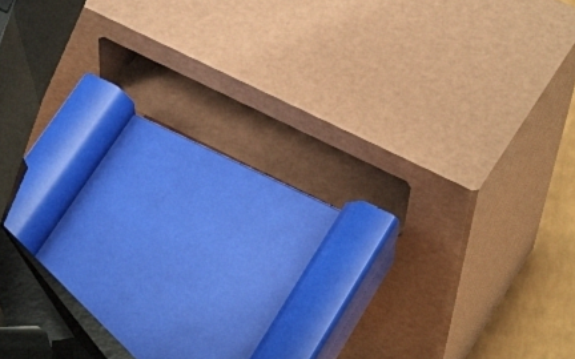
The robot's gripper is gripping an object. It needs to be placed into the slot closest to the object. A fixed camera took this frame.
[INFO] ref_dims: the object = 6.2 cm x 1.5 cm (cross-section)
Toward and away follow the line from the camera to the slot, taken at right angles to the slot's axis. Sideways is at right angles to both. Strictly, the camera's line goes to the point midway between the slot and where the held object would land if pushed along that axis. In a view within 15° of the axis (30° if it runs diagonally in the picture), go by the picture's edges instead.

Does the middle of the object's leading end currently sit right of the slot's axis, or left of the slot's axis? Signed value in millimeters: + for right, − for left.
1.7

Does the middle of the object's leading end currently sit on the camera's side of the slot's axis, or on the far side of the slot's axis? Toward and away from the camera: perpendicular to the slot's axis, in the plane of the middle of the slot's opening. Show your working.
Leading end at (239, 164), slot at (249, 136)
Gap along the axis ≈ 7.5 mm
Pushed straight in, it lands at (261, 135)
Its miss has a component of 7.3 px towards the camera
Scale that way ≈ 3.13 px/mm
Offset = 7.3 / 3.13 = 2.3 mm
Answer: camera's side

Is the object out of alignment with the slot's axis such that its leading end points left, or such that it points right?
left

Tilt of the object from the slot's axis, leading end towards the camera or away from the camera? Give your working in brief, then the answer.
If it were straight, the object would be seen about 57° from end-on
It's seen about 64° from end-on
Its tail end leans 64 - 57 = 7° away from the camera, so its leading end points towards the camera
Answer: towards
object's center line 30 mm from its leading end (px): (152, 298)
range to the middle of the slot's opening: 36.6 cm
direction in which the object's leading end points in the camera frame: [0.48, -0.75, 0.45]
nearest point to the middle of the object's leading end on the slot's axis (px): (228, 164)
